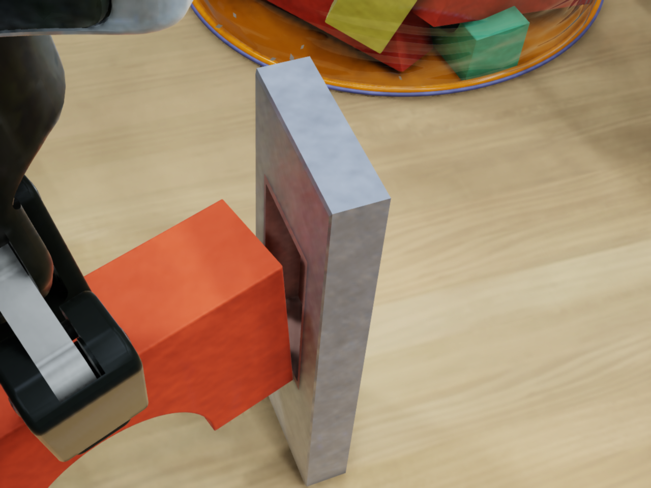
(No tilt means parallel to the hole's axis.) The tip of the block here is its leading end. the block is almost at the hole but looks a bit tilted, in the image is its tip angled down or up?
its tip is angled up.
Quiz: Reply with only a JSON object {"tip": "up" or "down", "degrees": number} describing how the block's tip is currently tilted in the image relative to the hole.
{"tip": "up", "degrees": 14.6}
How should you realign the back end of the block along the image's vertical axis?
Tilt it up
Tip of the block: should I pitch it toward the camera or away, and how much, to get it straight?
Toward, 4.9°
